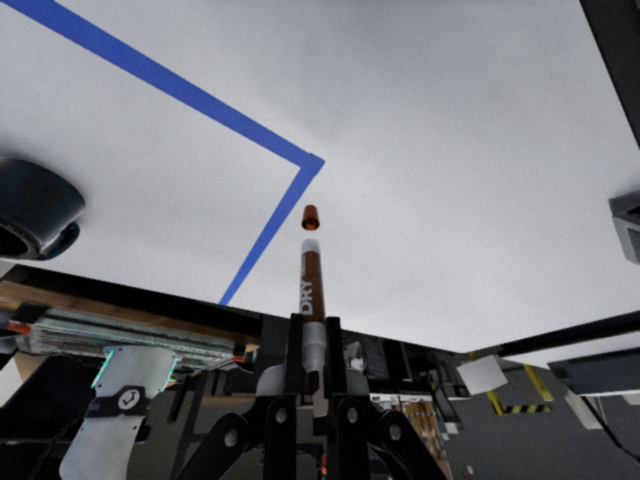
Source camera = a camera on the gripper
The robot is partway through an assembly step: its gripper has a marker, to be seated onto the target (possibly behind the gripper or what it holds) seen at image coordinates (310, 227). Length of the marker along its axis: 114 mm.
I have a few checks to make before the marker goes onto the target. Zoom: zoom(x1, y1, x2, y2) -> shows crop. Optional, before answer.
zoom(250, 210, 350, 310)
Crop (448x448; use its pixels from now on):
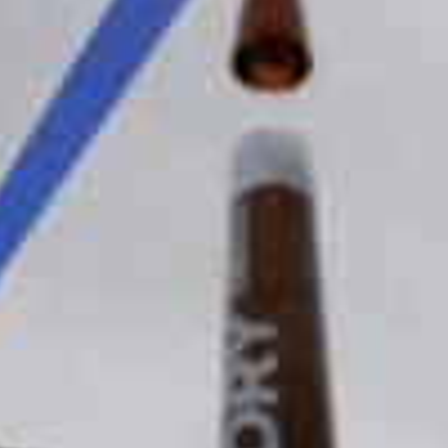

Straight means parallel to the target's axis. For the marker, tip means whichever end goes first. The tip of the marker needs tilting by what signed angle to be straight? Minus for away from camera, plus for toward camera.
+11°

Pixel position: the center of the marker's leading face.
(271, 162)

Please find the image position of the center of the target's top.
(271, 80)

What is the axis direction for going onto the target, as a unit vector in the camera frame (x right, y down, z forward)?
[-0.03, -0.74, 0.67]

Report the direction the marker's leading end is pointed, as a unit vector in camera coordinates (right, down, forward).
[-0.05, -0.60, 0.80]

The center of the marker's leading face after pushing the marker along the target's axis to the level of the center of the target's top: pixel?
(272, 80)
